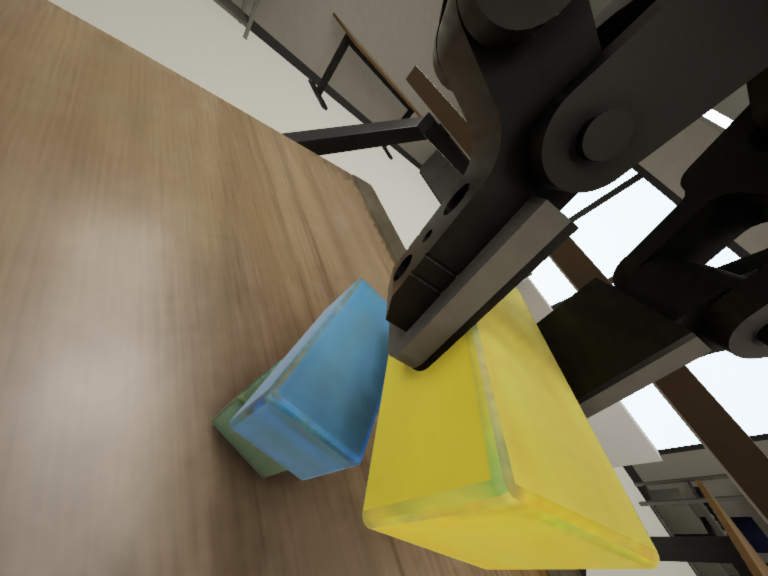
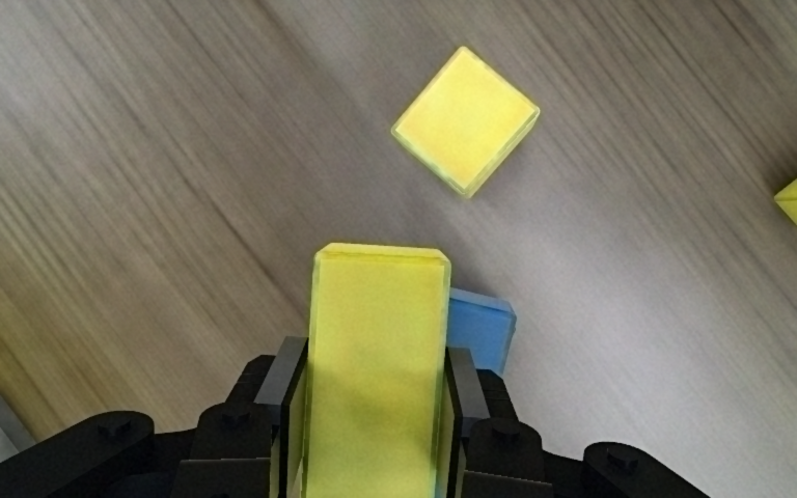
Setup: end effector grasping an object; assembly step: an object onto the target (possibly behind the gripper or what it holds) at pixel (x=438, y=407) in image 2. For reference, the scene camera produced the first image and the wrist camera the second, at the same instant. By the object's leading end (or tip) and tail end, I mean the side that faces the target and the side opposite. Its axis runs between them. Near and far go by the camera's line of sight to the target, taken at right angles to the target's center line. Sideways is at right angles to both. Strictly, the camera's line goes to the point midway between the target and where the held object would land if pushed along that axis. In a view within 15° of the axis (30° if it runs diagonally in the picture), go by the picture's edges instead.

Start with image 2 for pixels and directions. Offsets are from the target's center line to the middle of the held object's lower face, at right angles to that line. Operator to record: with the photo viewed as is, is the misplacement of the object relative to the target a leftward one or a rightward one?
Leftward
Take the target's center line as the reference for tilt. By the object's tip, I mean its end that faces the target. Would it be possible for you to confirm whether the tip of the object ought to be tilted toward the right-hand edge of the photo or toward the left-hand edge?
It ought to be tilted toward the right-hand edge.
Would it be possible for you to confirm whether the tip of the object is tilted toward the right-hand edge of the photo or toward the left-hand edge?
It is tilted toward the left-hand edge.
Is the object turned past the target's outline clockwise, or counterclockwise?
counterclockwise
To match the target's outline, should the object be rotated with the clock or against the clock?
with
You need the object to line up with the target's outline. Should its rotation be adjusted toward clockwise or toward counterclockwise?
It should be adjusted toward clockwise.
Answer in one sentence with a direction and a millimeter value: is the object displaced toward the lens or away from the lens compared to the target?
It is displaced 7.3 mm toward the lens.
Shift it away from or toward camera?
Away
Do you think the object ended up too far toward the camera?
Yes
